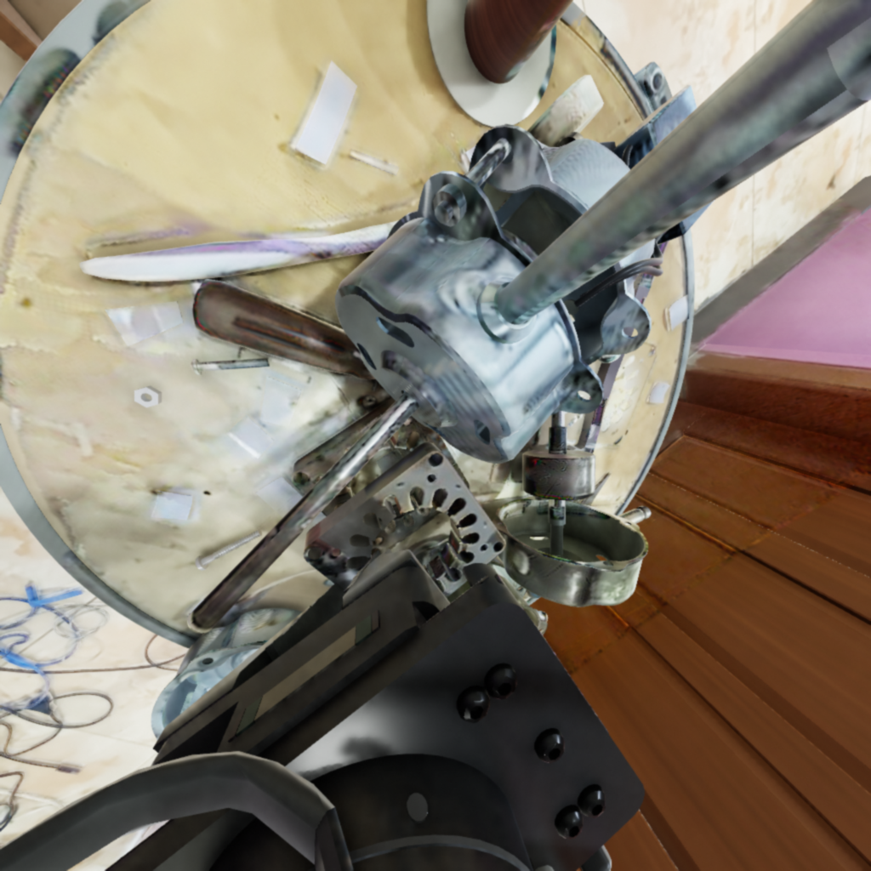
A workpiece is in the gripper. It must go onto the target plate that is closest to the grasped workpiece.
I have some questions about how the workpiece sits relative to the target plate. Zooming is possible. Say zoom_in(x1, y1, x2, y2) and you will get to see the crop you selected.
zoom_in(180, 360, 570, 750)
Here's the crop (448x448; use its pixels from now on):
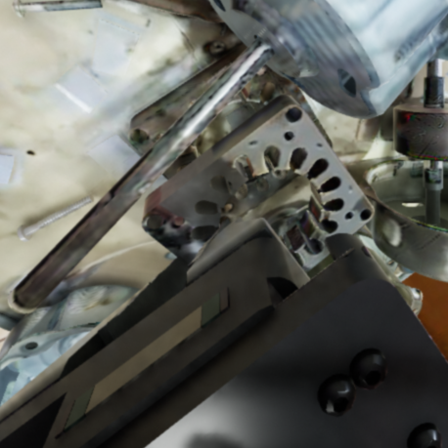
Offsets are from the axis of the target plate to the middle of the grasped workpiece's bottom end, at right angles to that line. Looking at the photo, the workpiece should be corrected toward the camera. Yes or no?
Yes
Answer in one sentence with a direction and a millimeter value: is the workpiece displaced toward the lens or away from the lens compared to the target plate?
It is displaced 19.2 mm away from the lens.
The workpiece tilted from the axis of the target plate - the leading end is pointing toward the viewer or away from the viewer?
away
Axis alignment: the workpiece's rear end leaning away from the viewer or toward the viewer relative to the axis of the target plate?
toward
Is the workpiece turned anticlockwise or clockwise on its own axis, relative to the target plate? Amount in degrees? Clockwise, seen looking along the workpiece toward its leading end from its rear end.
anticlockwise, 2.8 degrees
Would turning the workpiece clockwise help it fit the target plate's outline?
Yes.
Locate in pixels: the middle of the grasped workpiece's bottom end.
(265, 200)
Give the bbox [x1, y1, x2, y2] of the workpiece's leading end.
[136, 89, 365, 295]
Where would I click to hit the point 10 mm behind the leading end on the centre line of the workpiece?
(270, 214)
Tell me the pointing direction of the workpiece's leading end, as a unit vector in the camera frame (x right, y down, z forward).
[-0.32, -0.29, 0.90]
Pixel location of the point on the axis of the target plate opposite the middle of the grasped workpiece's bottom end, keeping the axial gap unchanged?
(253, 167)
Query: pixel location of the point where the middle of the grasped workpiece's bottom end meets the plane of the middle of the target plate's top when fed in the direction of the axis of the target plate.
(253, 173)
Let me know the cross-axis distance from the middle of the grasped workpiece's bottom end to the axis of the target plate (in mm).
19.3 mm
